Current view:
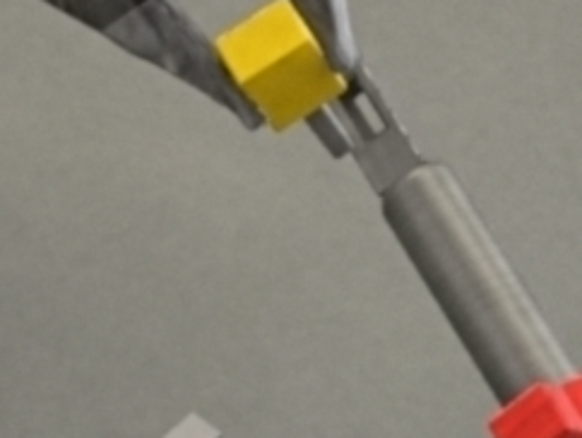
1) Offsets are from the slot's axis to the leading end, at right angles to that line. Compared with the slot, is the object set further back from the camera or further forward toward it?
Further forward

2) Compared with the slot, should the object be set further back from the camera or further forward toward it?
Further back

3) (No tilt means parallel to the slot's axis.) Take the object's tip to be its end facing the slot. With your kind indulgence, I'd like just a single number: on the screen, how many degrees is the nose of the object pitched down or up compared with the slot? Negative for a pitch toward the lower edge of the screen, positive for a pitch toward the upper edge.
-13°

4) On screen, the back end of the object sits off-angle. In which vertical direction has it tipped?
Up

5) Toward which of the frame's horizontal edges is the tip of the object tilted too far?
Toward the bottom edge

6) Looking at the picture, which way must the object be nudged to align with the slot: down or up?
Up

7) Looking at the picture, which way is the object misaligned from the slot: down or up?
Down

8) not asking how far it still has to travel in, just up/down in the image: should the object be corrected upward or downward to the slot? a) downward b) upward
b

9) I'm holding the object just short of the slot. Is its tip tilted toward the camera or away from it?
Away from the camera.
